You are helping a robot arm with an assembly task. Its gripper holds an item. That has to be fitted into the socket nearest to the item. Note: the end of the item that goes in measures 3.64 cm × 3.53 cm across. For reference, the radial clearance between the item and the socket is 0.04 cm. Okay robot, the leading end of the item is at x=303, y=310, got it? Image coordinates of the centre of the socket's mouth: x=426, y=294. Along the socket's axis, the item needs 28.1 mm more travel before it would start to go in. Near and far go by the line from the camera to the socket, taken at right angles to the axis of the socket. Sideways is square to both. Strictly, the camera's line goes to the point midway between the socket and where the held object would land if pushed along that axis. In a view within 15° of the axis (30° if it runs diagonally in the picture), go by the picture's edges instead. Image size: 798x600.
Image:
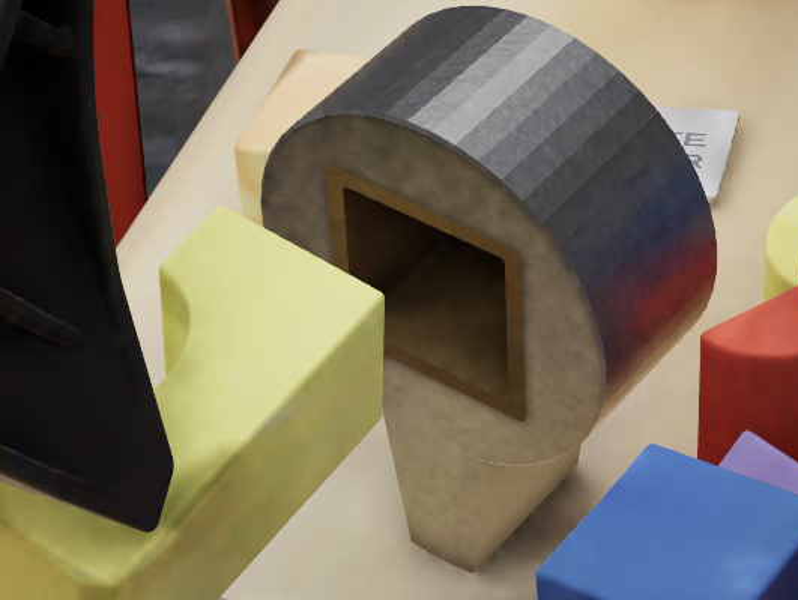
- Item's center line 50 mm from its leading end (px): x=129, y=491
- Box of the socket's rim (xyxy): [342, 185, 508, 402]
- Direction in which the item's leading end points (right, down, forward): [0.56, -0.60, 0.57]
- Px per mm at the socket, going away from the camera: 3.1
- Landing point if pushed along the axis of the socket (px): x=397, y=225
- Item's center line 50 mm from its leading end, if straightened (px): x=121, y=476

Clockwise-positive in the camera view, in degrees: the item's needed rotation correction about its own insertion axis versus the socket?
-7.1°

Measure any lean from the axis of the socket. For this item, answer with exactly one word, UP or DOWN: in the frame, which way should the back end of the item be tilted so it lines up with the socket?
UP

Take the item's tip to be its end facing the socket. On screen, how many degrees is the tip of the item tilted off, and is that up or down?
3.4°, up

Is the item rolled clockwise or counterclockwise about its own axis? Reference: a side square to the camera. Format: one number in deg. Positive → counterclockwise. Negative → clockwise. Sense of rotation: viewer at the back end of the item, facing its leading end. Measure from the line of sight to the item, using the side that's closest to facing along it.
+26.8

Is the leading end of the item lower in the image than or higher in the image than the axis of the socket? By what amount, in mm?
Higher, 13.1 mm

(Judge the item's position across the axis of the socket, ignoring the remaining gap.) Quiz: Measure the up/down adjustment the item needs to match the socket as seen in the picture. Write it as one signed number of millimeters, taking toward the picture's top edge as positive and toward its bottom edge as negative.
-13.1 mm

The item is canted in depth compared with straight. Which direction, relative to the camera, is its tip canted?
Toward the camera

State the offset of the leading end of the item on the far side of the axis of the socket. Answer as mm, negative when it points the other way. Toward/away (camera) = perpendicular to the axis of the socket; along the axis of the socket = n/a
-8.3

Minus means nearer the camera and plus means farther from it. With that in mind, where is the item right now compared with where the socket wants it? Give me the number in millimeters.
-8.3 mm
